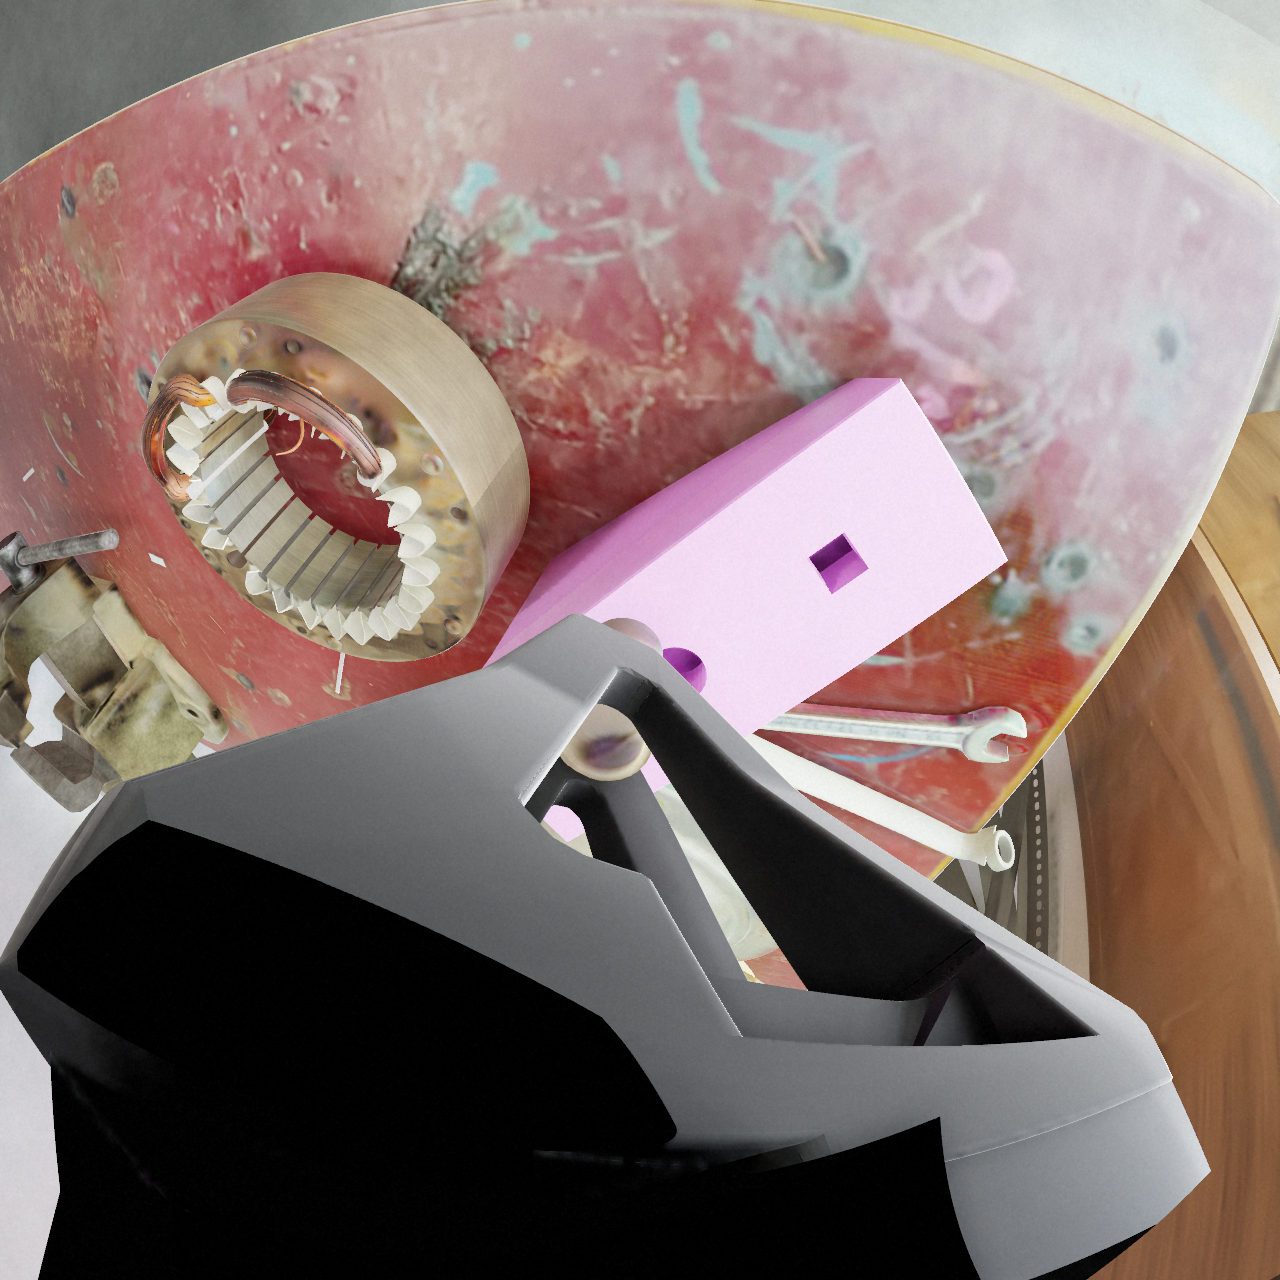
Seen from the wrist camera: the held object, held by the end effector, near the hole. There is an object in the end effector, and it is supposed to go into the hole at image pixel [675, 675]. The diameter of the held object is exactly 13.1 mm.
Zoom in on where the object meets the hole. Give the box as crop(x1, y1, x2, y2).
crop(420, 380, 840, 800)
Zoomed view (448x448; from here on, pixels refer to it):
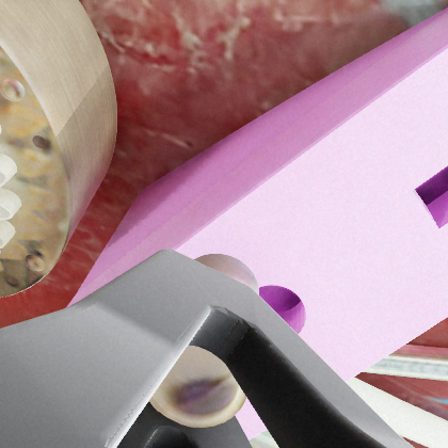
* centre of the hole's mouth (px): [272, 315]
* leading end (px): [217, 291]
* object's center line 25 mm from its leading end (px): [196, 376]
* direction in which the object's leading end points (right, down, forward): [0.08, -0.40, 0.91]
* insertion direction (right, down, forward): [0.10, -0.39, 0.91]
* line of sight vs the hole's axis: 27 degrees
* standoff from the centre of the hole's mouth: 36 mm
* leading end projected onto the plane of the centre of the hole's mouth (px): [238, 220]
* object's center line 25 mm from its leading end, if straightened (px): [193, 374]
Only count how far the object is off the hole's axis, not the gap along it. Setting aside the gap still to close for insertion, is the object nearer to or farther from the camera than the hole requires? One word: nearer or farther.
nearer
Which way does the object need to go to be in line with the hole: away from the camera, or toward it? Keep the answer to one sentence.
It needs to go away from the camera.
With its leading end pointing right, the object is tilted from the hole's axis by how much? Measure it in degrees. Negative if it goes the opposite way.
-1
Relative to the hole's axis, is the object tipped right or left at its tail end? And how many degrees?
right, 1 degree
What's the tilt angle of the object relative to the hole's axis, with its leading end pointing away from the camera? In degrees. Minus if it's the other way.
0
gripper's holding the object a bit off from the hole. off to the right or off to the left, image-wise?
to the left
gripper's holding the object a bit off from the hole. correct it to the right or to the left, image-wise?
to the right
